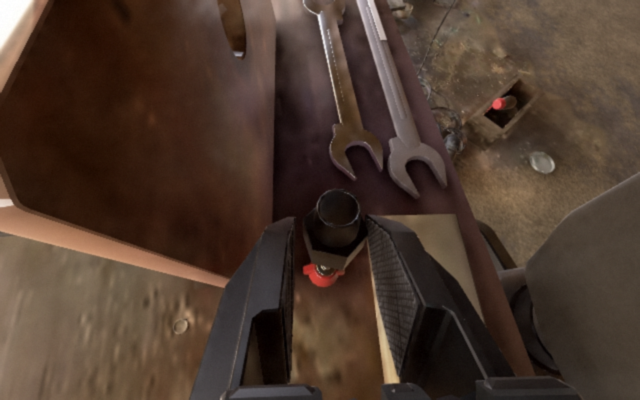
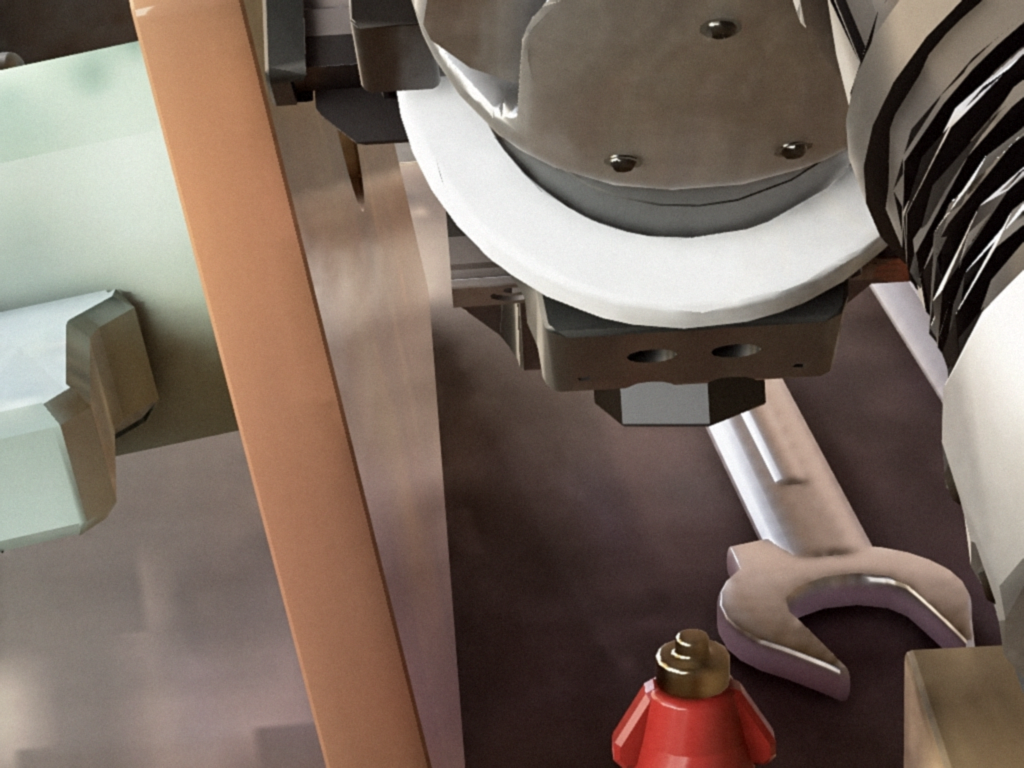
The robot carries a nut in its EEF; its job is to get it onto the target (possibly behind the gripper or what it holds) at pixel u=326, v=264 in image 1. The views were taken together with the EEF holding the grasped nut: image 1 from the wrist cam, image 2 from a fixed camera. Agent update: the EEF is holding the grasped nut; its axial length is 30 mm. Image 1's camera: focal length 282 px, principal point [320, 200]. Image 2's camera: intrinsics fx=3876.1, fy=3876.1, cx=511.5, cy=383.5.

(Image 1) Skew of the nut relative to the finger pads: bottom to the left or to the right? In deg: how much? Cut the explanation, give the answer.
0°

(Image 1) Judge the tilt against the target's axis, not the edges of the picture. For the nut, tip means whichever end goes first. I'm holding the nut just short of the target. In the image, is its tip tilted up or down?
Down

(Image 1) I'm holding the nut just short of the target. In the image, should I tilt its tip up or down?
Up

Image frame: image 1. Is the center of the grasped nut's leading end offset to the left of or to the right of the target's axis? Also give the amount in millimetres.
1.2 mm left

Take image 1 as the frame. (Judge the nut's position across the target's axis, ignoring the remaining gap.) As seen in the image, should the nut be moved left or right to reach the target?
Right

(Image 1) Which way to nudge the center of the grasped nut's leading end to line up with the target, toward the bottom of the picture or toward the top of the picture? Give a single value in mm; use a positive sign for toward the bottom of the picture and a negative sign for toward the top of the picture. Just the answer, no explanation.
2.4

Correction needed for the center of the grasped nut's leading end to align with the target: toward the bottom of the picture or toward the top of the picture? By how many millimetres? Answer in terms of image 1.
2.4 mm down

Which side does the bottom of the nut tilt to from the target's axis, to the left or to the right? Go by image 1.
right
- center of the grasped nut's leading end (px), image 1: [332, 242]
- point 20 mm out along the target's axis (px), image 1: [331, 256]
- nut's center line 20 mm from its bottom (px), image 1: [336, 221]
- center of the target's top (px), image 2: [692, 634]
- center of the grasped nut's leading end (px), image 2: [679, 405]
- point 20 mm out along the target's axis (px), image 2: [690, 511]
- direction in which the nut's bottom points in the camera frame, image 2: [0.07, 0.96, 0.28]
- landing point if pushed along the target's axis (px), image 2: [683, 627]
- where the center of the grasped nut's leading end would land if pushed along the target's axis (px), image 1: [324, 259]
